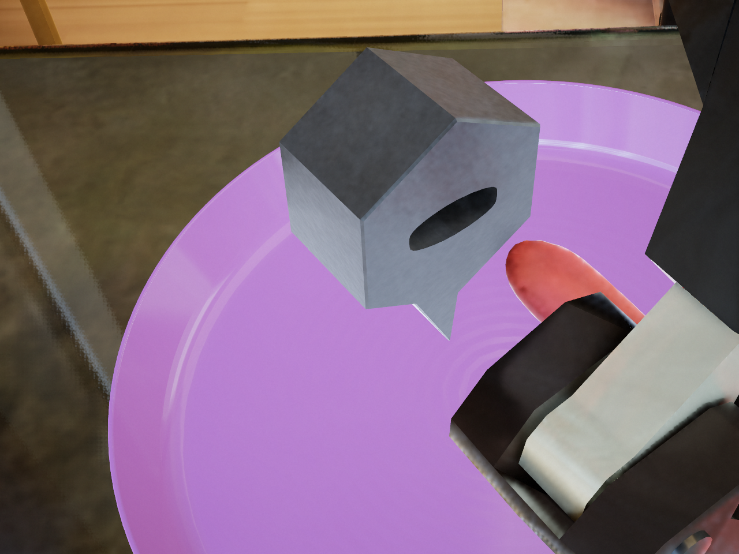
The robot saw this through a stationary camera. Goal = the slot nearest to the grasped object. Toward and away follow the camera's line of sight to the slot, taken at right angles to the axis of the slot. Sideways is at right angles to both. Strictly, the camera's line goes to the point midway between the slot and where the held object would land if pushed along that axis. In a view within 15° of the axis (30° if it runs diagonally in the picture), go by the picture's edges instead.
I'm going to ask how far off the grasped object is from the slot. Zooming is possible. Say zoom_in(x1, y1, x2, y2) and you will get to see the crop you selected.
zoom_in(310, 50, 610, 350)
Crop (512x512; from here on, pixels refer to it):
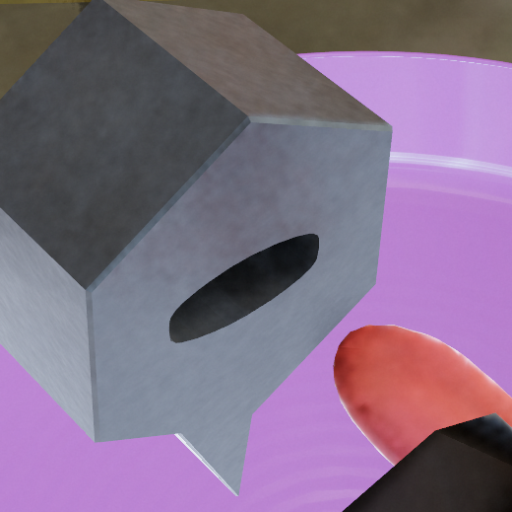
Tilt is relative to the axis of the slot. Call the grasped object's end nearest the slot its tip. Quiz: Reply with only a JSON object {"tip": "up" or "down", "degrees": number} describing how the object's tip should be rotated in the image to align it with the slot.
{"tip": "down", "degrees": 3.1}
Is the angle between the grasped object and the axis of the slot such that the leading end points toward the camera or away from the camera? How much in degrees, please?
4.7° toward
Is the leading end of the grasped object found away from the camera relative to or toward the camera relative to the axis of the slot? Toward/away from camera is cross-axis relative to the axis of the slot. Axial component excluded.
Away
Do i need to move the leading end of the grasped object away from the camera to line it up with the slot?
No
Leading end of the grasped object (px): (351, 333)
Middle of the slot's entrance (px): (245, 288)
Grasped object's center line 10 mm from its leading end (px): (401, 382)
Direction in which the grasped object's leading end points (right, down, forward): [-0.58, -0.65, 0.48]
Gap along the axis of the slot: 8.7 mm
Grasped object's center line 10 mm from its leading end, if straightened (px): (402, 377)
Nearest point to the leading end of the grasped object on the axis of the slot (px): (288, 326)
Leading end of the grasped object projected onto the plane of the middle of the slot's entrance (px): (308, 296)
